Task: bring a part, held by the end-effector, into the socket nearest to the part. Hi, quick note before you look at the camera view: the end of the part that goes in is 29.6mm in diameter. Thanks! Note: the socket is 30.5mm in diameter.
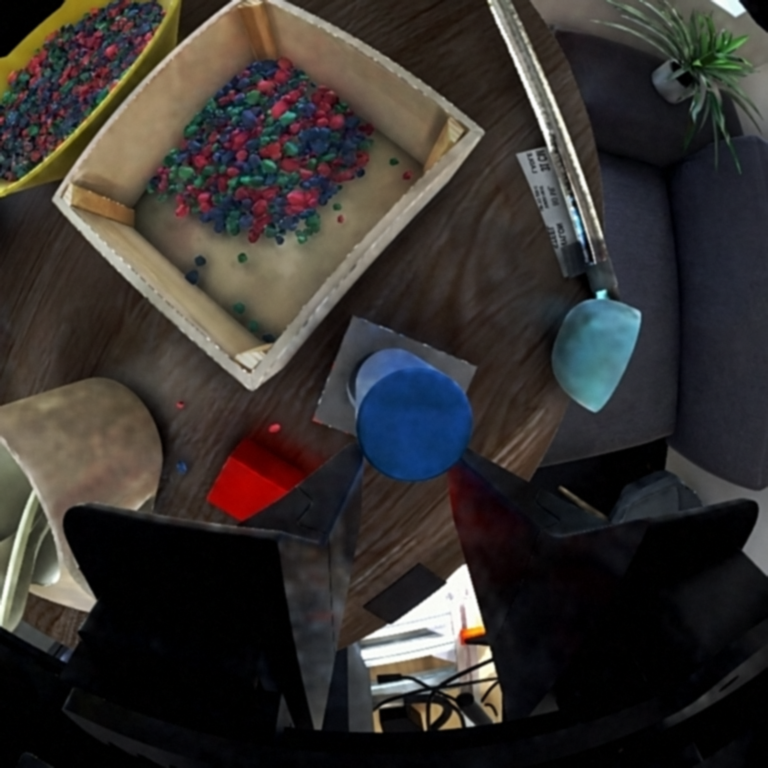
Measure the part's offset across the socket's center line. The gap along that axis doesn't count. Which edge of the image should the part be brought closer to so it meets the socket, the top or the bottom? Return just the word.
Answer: bottom
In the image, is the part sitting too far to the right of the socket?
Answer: Yes
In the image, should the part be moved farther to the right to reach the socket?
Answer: No
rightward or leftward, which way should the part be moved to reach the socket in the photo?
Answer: leftward
